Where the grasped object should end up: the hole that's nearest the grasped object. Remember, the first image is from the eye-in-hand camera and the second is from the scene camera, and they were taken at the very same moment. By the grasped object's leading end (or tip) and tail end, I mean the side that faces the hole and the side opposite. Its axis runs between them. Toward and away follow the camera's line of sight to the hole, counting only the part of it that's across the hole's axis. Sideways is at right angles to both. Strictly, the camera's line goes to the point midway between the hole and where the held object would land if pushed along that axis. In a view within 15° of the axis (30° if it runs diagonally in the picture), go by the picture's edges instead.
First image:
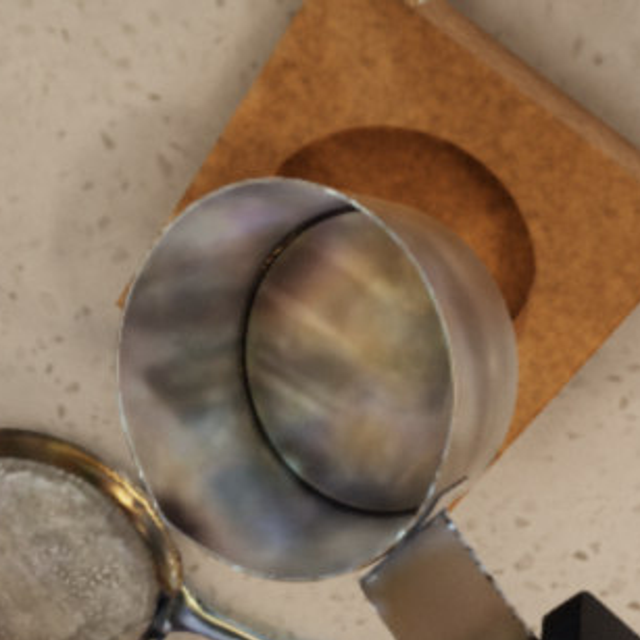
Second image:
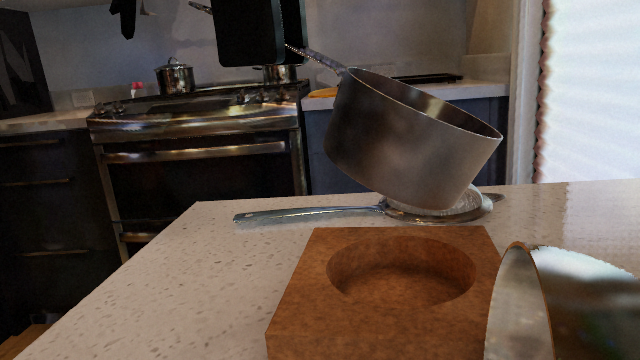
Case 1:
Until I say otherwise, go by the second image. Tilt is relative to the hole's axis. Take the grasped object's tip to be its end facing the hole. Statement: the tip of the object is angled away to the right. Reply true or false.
false

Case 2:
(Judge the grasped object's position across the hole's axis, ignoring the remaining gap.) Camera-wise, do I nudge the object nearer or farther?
farther

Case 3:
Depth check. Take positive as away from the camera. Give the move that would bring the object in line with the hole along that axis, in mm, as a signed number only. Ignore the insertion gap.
+3.0

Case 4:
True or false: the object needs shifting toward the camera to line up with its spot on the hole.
False

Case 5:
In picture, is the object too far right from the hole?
No

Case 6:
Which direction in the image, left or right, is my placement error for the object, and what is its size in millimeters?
Left, 2.5 mm

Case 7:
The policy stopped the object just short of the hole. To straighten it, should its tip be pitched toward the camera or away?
Its tip should be pitched toward the camera.

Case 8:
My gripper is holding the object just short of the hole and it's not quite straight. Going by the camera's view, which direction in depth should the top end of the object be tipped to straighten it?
Away from the camera

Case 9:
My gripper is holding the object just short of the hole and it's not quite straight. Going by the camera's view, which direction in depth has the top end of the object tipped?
Toward the camera
